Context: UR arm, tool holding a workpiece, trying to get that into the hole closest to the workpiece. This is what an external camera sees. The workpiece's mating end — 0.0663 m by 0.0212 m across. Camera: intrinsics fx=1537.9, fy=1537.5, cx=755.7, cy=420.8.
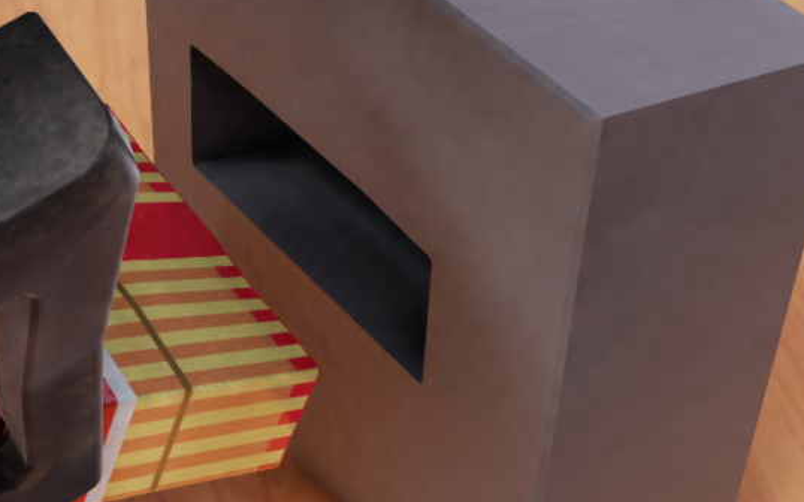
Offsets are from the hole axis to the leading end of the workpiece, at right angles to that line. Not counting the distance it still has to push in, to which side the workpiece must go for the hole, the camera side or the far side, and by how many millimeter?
To the camera side, 7 mm.

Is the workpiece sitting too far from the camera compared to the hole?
Yes

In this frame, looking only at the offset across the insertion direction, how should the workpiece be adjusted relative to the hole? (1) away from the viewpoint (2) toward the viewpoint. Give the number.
2

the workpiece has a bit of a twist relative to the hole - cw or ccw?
cw

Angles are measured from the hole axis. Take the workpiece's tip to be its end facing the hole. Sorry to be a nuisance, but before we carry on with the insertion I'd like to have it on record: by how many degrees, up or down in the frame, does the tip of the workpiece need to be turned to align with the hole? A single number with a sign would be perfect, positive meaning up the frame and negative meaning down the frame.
+10.1°

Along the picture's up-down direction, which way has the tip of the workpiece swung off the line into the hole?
Downward

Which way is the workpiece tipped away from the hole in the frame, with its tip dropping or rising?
dropping

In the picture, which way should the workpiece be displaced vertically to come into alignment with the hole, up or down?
Up

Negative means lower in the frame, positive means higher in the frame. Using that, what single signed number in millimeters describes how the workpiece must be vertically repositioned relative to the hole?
+6 mm

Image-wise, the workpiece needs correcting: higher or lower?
Higher

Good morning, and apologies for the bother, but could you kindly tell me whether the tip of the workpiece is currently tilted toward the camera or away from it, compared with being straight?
Away

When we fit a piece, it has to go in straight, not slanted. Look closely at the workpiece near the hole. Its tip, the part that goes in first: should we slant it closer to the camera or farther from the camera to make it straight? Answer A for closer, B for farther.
A

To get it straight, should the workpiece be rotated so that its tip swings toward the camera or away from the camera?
Toward the camera
